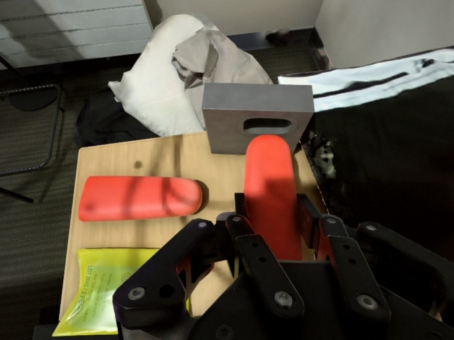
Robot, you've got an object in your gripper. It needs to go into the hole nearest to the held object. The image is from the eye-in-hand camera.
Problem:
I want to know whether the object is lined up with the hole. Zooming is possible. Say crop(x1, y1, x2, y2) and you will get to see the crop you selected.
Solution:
crop(160, 80, 360, 280)
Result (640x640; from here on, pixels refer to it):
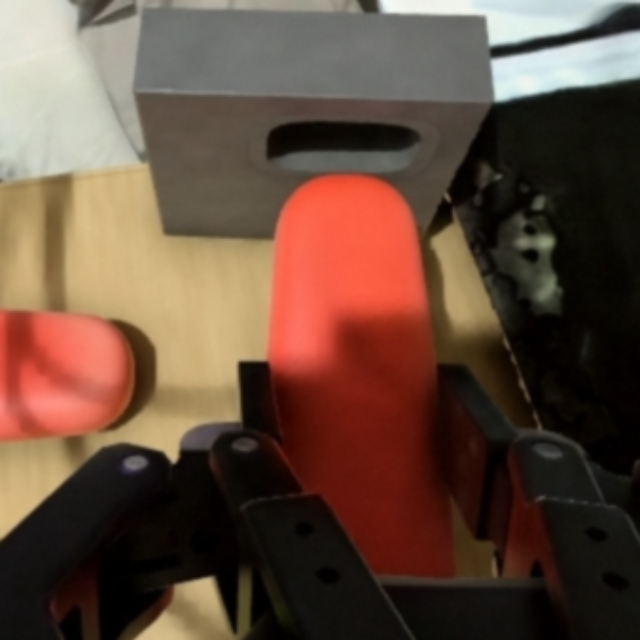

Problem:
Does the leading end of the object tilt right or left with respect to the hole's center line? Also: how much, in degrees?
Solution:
left, 1°

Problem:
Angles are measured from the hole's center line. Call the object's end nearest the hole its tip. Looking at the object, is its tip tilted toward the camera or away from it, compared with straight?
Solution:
toward

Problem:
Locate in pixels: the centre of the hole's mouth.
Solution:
(341, 148)

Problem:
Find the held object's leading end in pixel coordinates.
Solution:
(342, 181)

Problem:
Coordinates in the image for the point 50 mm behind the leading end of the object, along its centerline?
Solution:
(348, 380)

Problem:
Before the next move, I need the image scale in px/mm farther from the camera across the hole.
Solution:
2.2

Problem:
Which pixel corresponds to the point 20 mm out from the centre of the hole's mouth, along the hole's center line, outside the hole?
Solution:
(342, 218)

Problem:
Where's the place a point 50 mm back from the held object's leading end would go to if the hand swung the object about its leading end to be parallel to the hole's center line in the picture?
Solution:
(344, 373)

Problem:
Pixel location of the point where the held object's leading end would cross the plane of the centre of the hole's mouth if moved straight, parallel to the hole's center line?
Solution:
(342, 152)
